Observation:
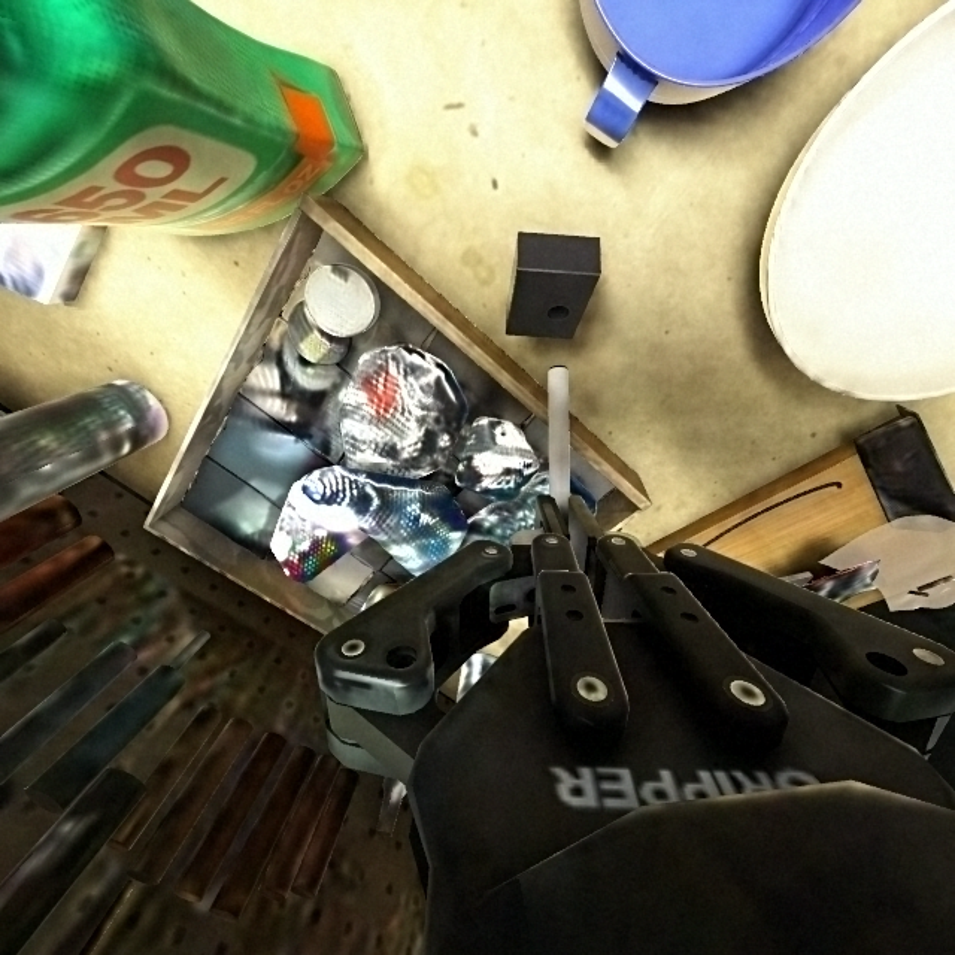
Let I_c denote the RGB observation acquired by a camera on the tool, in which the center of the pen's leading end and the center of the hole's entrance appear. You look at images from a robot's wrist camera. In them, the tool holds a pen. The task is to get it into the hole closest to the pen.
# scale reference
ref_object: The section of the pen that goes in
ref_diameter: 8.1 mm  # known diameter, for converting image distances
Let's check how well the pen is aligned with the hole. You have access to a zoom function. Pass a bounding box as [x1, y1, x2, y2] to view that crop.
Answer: [390, 230, 610, 450]
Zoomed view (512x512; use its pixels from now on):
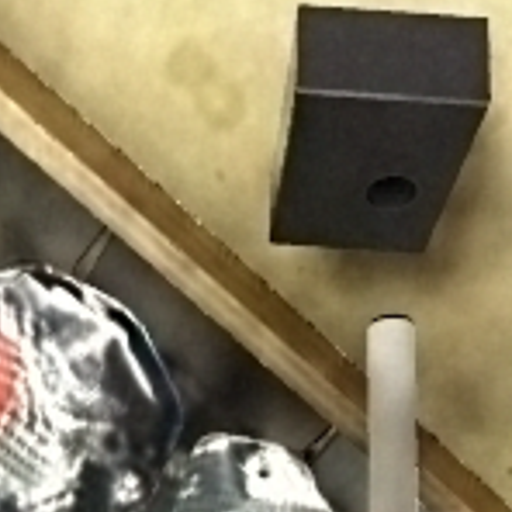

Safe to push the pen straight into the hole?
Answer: No. Tilt the pen's back end 7° closer to the camera, pivoting on its leading end. Shift the pen 2.0 mm farther from the camera. Then slide it straight in.

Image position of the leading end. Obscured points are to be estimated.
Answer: x=391, y=321

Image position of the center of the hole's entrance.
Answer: x=391, y=193

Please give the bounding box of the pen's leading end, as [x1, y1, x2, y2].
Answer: [367, 312, 414, 330]

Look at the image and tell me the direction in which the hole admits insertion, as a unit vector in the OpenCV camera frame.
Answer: [0.05, -0.96, 0.26]

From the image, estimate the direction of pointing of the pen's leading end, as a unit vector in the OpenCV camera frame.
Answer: [0.02, -0.99, 0.14]

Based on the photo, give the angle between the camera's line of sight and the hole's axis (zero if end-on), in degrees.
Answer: 53°

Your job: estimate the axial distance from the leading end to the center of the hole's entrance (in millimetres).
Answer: 28.0 mm

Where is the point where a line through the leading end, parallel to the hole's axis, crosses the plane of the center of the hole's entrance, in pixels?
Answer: x=390, y=186

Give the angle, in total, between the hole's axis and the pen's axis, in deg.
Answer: 7°
